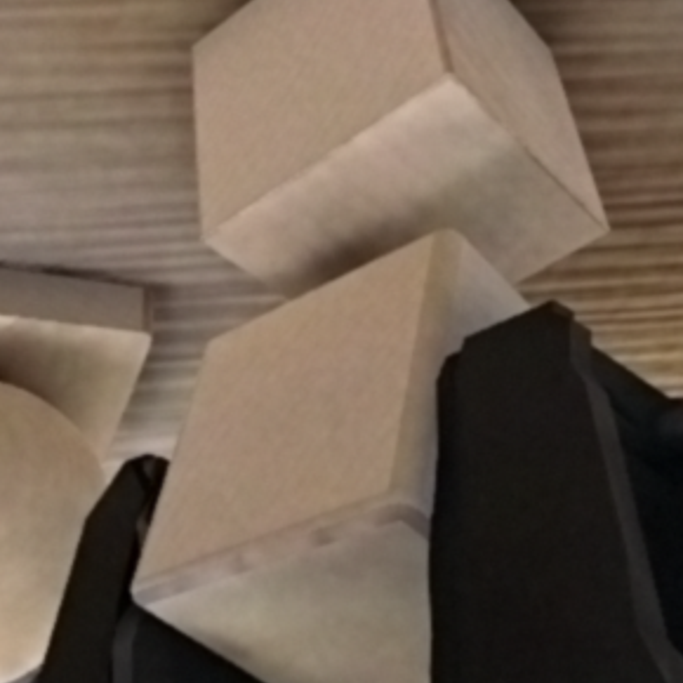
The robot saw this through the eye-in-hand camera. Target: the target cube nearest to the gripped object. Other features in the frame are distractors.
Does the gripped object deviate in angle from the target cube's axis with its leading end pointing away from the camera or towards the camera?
away
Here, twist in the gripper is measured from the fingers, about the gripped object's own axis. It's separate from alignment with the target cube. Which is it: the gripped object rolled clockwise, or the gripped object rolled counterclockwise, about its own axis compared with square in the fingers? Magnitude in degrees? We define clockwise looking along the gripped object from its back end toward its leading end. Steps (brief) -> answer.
Across its leading end, its midline runs from (303, 426) to (556, 326)
Square in the fingers, that would run from (305, 427) to (554, 324)
So it's rolled about 1° clockwise
So: clockwise, 1°
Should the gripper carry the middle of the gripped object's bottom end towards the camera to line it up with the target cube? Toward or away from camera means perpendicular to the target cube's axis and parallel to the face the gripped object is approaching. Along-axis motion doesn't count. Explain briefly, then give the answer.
Leading end at (420, 380), target cube at (410, 238)
Gap along the axis ≈ 11.5 mm
Pushed straight on, it lands at (405, 290)
Its miss has a component of 50.2 px away from the camera
Scale that way ≈ 6.25 px/mm
Offset = 50.2 / 6.25 = 8.0 mm
So: yes
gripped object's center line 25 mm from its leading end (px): (382, 604)
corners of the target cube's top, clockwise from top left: (195, 243), (451, 71), (614, 232), (379, 361)
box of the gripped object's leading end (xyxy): [202, 217, 640, 501]
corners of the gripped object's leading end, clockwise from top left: (202, 340), (457, 217), (640, 419), (392, 501)
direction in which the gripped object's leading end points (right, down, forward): [0.15, -0.73, 0.66]
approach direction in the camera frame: [-0.12, -0.80, 0.59]
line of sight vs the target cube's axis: 49°
